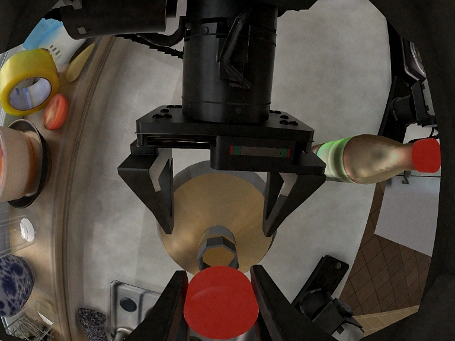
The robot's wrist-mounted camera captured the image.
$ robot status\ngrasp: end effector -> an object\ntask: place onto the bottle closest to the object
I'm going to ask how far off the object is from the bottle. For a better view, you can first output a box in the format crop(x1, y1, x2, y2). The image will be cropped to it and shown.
crop(170, 211, 300, 341)
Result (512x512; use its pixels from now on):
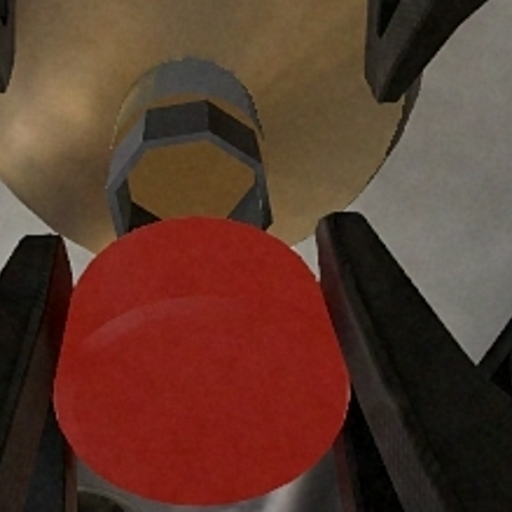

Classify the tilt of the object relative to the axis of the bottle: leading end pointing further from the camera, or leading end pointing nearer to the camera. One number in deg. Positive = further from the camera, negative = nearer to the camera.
0

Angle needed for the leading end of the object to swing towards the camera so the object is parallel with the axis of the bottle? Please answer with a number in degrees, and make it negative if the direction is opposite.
0

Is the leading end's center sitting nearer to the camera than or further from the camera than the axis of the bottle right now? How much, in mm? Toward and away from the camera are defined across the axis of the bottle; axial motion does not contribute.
2.5 mm further

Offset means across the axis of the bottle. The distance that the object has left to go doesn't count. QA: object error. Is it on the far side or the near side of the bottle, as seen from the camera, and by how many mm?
Far side, 2.5 mm
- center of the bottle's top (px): (190, 207)
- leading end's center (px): (196, 318)
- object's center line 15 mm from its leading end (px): (201, 387)
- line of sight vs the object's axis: 33°
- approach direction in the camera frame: [-0.05, -0.01, 1.00]
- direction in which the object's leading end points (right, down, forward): [-0.06, -0.01, 1.00]
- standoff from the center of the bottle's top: 29.3 mm
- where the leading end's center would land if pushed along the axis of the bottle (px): (192, 221)
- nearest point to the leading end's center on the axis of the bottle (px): (193, 302)
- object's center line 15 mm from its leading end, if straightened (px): (200, 387)
